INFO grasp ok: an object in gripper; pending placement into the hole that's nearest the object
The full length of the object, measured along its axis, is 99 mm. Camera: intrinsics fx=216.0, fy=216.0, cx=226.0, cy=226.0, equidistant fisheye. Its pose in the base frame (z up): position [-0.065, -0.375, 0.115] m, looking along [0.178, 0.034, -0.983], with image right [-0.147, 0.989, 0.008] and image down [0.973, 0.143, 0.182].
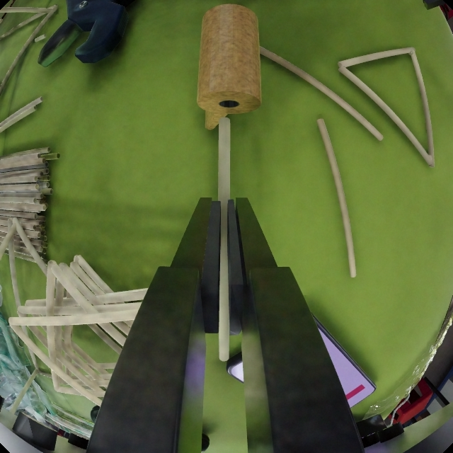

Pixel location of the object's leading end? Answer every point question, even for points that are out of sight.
(224, 118)
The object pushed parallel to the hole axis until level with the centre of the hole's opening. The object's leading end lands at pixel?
(224, 107)
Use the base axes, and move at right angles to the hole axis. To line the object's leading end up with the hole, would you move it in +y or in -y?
+y
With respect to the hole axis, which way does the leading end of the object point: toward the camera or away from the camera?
away
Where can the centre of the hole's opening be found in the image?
(229, 104)
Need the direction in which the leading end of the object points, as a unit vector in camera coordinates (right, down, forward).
[0.00, -1.00, -0.09]
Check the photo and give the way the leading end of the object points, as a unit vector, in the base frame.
[-0.99, -0.14, -0.10]
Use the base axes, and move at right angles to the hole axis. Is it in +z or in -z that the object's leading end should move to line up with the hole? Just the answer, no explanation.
+z
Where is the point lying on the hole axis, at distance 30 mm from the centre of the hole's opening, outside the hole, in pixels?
(228, 183)
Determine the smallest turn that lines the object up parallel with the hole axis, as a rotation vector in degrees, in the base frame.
[-1, 6, -1]
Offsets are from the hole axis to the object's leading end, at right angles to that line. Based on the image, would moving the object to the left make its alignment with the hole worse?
Yes
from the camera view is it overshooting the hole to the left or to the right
to the left
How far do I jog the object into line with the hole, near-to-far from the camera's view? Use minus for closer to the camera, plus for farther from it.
-3.4 mm
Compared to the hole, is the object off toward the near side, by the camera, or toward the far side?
Toward the far side, 3.4 mm.
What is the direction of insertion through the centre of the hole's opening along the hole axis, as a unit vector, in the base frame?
[-0.99, -0.13, 0.00]
